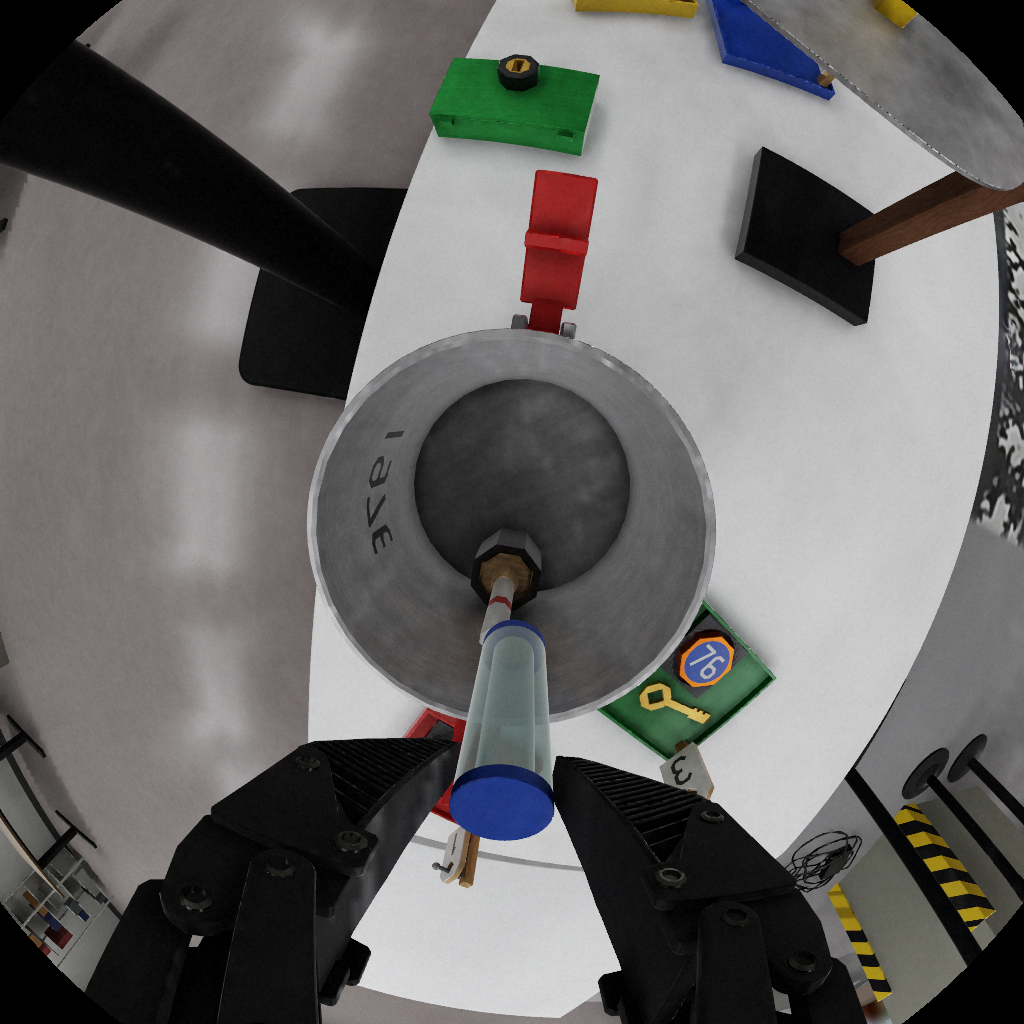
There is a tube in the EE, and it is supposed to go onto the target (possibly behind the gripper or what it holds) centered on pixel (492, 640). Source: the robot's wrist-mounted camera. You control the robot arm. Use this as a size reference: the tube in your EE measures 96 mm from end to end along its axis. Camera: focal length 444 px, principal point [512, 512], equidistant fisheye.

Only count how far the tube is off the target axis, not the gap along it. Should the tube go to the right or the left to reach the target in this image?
The left
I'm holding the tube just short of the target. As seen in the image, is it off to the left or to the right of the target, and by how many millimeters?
To the right, 9.9 mm
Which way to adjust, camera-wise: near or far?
Near.
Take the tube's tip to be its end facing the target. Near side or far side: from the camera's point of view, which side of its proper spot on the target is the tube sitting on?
Far side
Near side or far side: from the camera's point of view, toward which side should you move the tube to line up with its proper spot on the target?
Near side
